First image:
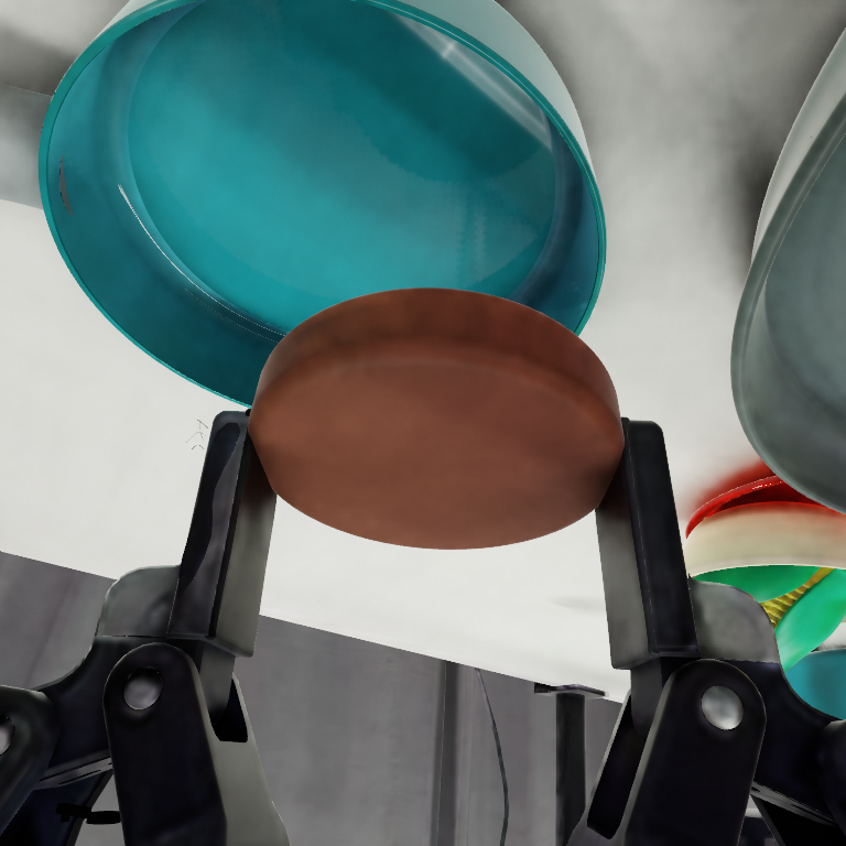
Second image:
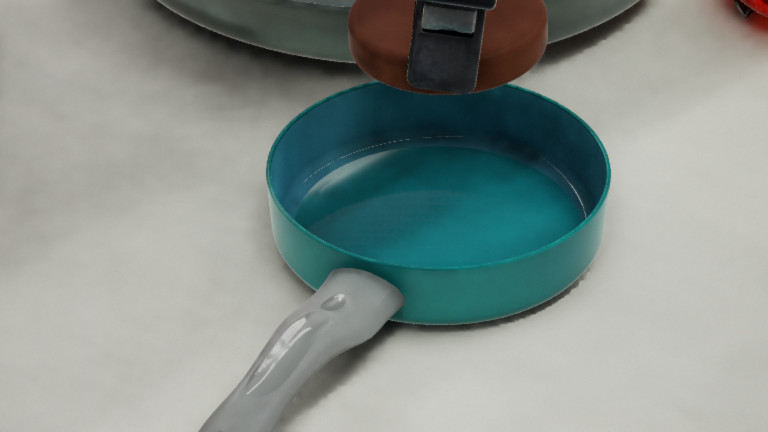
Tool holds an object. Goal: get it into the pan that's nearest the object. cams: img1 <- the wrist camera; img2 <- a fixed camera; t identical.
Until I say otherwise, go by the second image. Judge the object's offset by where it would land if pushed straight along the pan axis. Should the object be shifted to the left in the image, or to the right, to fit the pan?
It should be shifted to the left.
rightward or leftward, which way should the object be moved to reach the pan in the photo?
leftward
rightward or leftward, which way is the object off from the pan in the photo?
rightward
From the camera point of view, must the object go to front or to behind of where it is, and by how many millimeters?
To front, 24.4 mm
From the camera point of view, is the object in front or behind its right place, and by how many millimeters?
Behind, 24.4 mm
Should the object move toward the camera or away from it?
toward
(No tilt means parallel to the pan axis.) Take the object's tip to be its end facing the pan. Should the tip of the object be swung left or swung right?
It should be swung left.
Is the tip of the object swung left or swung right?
It's swung right.
